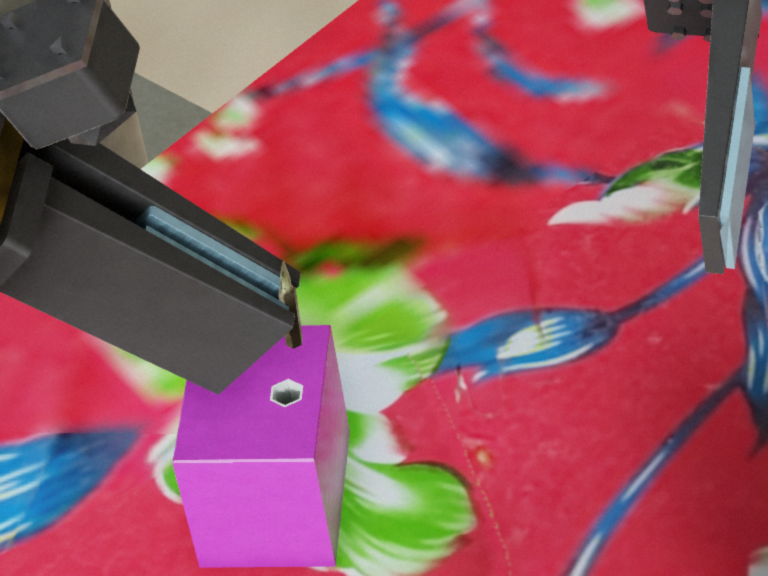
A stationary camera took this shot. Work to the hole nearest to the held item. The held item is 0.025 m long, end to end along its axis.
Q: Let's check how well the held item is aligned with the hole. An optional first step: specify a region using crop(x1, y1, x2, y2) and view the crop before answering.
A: crop(190, 210, 390, 410)
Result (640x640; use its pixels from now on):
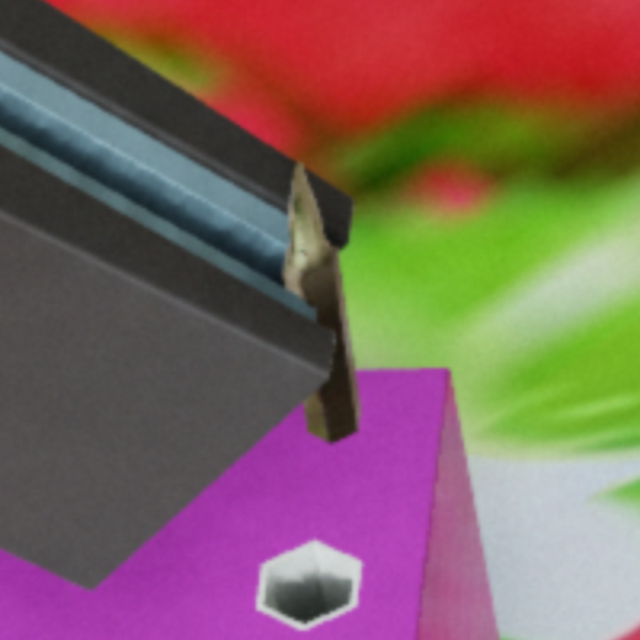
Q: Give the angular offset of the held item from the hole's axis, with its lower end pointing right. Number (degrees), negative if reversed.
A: -2
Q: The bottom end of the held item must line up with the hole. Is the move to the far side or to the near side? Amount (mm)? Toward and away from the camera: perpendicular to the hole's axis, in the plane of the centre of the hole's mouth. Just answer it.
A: 0.9 mm to the far side
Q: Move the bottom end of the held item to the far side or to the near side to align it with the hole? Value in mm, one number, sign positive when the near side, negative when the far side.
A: -0.9
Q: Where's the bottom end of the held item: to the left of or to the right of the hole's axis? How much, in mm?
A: 4.1 mm right
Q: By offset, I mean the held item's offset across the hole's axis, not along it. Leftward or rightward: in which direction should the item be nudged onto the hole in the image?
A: Leftward
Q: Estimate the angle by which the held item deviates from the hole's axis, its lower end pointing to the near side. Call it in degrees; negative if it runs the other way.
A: 0
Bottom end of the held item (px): [334, 423]
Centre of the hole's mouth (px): [309, 585]
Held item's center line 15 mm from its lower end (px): [312, 276]
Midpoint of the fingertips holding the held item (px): [211, 391]
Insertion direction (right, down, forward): [0.11, 0.69, 0.72]
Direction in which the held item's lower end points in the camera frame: [0.08, 0.70, 0.71]
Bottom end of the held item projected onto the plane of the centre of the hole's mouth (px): [366, 583]
